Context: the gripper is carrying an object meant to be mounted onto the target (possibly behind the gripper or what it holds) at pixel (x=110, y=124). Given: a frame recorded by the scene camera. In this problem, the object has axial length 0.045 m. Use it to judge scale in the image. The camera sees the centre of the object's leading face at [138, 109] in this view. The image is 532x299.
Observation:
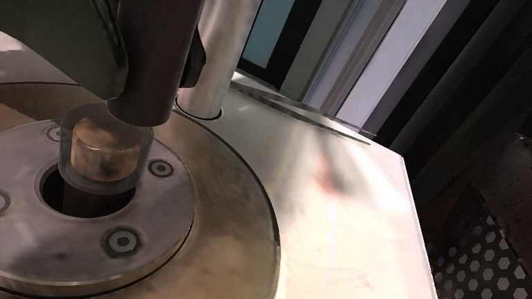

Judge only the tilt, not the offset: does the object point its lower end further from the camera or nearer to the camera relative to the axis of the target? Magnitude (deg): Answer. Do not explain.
0°

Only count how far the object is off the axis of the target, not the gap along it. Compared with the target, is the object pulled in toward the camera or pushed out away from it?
Pushed out

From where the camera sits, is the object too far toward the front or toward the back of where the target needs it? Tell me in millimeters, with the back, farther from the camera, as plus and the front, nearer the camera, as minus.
+1.8 mm

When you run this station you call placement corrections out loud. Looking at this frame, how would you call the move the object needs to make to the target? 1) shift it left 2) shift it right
1

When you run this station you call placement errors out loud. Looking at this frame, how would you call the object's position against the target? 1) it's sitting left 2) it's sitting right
2
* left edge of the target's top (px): [62, 115]
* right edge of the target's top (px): [154, 132]
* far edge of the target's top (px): [116, 102]
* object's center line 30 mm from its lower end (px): [160, 8]
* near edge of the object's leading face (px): [136, 127]
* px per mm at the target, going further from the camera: 2.1
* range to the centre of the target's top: 10.3 cm
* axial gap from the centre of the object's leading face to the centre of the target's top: 5.8 mm
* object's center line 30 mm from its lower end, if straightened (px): [159, 8]
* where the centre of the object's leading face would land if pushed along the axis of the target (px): [135, 125]
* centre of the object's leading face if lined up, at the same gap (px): [113, 107]
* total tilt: 0°
